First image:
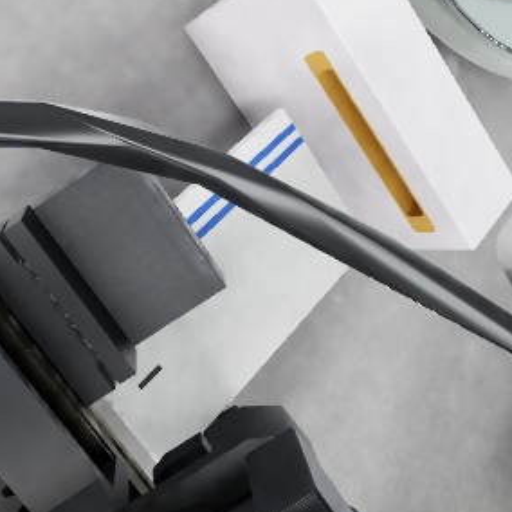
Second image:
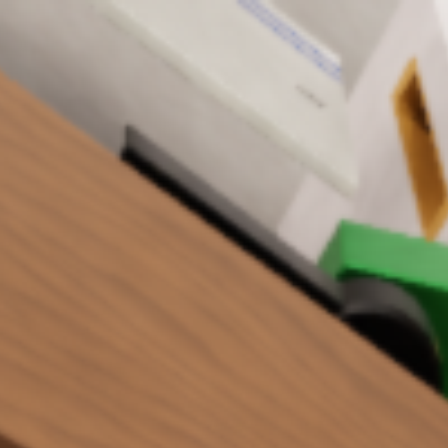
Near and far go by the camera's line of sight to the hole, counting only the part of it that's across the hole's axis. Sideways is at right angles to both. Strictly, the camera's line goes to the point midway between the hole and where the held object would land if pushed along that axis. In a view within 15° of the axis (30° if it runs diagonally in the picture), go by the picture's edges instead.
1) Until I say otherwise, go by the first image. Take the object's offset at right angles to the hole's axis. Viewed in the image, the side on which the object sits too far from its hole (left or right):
Left

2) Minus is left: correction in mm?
4 mm

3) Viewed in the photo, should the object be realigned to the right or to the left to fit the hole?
Right

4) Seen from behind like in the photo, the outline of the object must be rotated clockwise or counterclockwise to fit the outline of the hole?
counterclockwise

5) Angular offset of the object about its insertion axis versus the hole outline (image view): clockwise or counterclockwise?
clockwise

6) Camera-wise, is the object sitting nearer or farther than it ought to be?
farther
